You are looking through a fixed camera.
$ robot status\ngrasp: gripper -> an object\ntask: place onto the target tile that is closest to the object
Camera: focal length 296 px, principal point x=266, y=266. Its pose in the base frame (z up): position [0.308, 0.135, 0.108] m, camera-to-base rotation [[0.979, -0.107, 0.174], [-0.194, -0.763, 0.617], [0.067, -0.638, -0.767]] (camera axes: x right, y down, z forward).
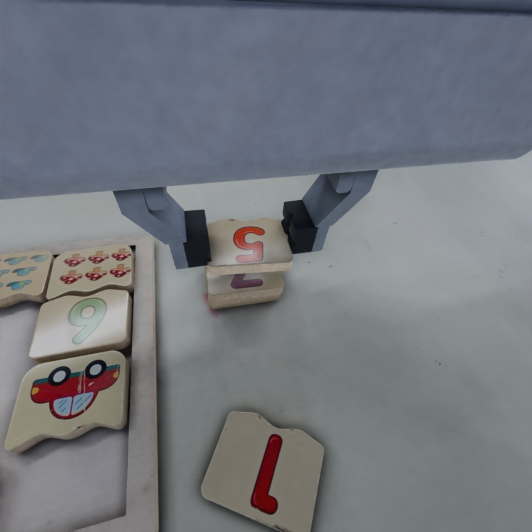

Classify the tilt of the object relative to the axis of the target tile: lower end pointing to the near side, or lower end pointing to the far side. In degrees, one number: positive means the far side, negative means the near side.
1
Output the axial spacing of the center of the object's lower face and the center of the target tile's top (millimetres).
13.4 mm
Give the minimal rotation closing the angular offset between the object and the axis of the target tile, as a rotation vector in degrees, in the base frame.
[-1, 0, 0]
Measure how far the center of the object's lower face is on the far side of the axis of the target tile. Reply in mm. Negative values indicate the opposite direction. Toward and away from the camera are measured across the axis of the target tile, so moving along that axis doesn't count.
0.5
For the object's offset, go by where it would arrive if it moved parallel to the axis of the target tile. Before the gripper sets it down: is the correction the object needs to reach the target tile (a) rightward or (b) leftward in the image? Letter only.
b
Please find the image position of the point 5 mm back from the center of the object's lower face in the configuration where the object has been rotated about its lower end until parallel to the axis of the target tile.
x=248, y=240
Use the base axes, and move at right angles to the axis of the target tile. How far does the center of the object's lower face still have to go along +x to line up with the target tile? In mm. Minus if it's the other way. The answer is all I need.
-2.4
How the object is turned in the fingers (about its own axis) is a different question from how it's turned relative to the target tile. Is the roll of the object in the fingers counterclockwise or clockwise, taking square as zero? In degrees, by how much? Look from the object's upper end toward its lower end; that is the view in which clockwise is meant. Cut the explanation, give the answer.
clockwise, 5°
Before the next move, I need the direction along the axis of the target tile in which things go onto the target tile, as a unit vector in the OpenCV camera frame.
[-0.07, 0.64, 0.77]
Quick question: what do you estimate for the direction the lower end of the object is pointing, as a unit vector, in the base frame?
[0.01, 0.01, -1.00]
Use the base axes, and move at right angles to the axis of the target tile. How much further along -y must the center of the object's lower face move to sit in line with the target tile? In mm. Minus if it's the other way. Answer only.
0.1
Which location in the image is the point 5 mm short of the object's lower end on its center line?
x=248, y=240
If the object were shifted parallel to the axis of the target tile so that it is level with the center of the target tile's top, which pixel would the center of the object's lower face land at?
x=247, y=267
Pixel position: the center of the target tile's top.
x=242, y=268
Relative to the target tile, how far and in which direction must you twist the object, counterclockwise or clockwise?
Twist it 4° counterclockwise.
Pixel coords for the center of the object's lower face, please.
x=248, y=248
